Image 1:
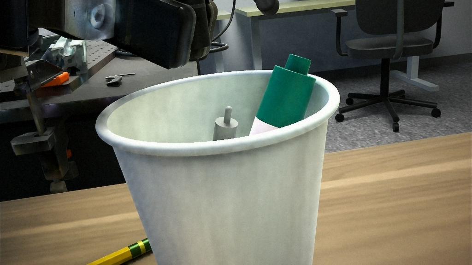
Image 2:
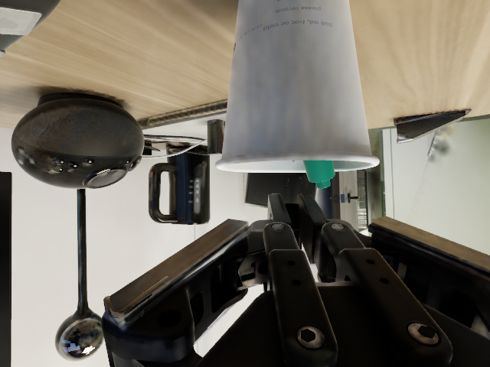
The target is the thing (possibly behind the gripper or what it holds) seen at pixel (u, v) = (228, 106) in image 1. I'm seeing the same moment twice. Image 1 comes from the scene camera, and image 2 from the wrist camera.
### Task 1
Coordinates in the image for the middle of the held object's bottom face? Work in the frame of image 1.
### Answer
(193, 46)
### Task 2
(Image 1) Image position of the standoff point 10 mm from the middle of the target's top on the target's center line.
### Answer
(225, 80)
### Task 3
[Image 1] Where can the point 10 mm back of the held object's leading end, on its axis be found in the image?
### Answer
(189, 17)
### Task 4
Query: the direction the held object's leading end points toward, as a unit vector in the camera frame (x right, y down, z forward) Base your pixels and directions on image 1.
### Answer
[0.11, 0.92, 0.37]
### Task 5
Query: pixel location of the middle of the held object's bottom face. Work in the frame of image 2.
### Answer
(288, 203)
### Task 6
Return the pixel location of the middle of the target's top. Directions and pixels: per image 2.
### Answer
(294, 162)
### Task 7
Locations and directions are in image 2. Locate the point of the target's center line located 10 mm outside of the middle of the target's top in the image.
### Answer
(294, 179)
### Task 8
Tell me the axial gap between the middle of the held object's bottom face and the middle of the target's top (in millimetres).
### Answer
23.7 mm
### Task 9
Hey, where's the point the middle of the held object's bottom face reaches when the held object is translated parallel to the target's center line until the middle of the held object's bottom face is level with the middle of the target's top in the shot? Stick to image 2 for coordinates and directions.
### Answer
(287, 160)
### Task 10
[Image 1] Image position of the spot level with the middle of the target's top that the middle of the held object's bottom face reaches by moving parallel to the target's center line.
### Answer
(202, 110)
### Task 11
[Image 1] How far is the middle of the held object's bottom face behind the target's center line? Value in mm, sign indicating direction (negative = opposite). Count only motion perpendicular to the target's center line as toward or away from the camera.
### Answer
-0.4
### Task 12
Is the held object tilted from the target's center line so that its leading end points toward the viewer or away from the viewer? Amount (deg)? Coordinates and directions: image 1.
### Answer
away, 1 degree
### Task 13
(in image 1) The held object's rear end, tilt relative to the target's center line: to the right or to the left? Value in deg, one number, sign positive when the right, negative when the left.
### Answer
-1
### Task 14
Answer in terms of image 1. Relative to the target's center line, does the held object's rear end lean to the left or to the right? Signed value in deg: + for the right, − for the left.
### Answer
-1
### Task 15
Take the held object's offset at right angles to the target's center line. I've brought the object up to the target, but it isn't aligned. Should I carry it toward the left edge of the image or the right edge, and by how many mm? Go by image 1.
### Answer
The right edge, 9.9 mm
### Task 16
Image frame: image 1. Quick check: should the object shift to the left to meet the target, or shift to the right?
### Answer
It should shift to the right.
